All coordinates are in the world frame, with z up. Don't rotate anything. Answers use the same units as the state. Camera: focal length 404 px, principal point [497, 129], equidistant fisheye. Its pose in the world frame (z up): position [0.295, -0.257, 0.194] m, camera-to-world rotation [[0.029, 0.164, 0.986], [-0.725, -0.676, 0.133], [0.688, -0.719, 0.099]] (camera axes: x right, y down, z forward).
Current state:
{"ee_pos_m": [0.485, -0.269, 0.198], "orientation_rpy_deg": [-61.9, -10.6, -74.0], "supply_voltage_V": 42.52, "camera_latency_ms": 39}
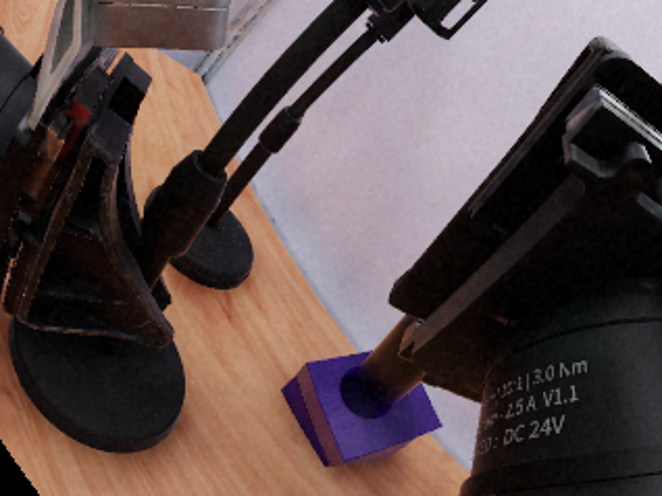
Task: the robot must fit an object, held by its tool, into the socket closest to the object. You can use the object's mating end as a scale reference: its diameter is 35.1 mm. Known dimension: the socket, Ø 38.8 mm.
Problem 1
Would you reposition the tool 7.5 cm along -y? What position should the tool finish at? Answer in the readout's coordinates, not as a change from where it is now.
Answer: [0.485, -0.344, 0.198]
